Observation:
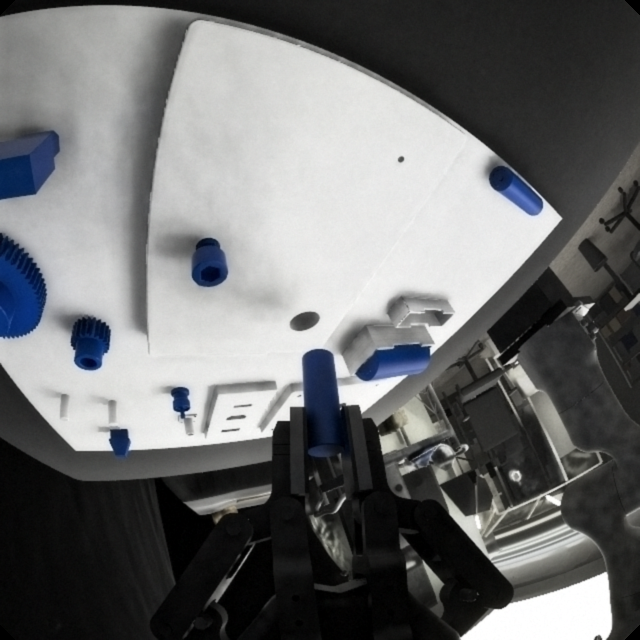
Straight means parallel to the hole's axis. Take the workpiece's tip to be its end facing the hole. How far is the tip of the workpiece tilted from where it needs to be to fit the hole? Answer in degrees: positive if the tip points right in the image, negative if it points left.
+12°

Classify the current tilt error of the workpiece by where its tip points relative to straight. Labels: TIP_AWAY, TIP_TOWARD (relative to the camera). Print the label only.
TIP_AWAY
